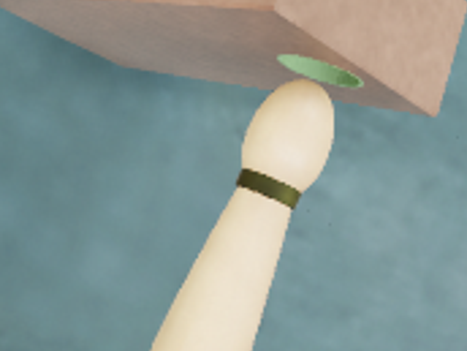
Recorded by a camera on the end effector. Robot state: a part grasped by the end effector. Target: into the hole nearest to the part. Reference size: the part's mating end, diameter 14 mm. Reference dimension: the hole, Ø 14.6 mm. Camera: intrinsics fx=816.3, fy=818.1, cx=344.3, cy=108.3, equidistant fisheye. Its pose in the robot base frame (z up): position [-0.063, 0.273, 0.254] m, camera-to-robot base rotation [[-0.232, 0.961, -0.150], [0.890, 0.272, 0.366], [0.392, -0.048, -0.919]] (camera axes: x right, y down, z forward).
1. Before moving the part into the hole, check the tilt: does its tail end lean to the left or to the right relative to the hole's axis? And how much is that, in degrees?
Left, 5.1 degrees
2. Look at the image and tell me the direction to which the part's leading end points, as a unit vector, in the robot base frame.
[-0.99, 0.16, 0.00]
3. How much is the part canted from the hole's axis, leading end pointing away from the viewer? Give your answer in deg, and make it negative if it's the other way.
1.7
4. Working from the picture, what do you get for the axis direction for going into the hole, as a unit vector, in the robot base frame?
[-1.00, 0.07, 0.00]
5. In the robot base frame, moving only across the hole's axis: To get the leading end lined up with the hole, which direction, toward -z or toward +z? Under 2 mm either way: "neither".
-z
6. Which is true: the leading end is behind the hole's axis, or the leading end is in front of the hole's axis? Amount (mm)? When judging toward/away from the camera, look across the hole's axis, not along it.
Hard to tell from this view: somewhere between 10.0 mm in front and 0.0 mm. A closer look or another angle would help.
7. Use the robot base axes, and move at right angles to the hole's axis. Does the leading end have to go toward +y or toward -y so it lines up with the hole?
+y
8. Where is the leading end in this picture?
(312, 83)
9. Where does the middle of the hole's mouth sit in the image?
(320, 71)
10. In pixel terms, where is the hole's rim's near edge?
(323, 62)
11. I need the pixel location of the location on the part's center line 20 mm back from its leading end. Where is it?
(266, 192)
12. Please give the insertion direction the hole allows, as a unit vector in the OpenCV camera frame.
[0.29, -0.94, 0.17]
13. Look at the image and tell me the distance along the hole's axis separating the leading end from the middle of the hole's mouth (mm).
3.5 mm
